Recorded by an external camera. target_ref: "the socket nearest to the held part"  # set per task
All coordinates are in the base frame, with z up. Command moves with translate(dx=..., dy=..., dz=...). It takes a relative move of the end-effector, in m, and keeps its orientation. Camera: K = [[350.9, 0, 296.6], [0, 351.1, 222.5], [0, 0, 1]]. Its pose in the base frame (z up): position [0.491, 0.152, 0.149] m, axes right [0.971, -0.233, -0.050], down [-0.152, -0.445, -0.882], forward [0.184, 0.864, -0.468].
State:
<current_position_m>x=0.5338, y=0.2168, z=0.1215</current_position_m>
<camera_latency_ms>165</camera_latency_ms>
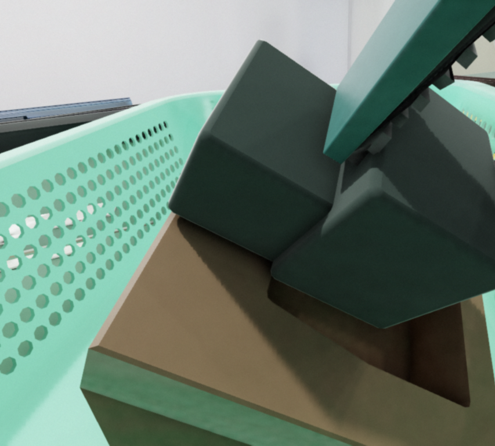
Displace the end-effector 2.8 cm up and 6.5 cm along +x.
translate(dx=0.0650, dy=0.0000, dz=0.0280)
